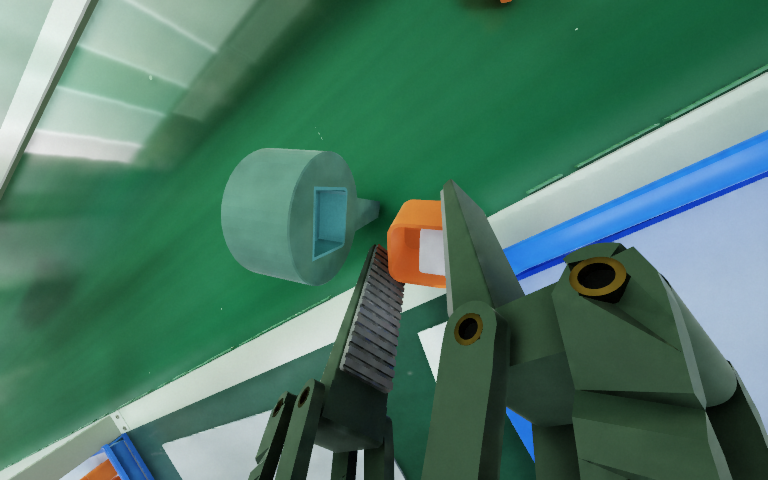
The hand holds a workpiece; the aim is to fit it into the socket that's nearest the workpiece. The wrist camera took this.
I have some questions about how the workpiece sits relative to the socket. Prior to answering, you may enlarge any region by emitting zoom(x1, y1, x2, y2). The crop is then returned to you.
zoom(300, 100, 500, 300)
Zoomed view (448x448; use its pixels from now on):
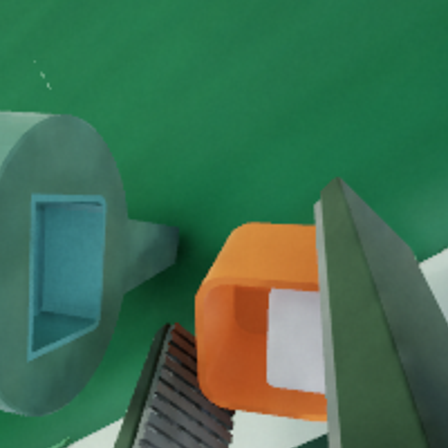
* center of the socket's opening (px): [71, 270]
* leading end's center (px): [214, 307]
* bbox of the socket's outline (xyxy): [32, 201, 104, 352]
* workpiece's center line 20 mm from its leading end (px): [300, 315]
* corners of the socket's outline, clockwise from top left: [35, 201], [104, 202], [97, 322], [32, 352]
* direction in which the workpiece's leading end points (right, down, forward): [-0.96, -0.10, 0.27]
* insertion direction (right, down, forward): [-0.95, -0.15, 0.27]
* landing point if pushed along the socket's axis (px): [75, 286]

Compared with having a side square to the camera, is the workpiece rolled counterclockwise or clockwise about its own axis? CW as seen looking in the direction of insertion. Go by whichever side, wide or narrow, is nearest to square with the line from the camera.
counterclockwise

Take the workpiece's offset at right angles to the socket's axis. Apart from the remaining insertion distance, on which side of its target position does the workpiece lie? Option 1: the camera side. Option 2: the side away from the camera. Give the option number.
2

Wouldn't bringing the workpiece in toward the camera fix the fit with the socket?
Yes

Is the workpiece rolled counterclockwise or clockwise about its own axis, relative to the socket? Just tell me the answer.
counterclockwise

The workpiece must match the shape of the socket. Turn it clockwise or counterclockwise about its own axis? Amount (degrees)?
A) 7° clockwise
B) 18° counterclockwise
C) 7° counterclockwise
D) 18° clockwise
D
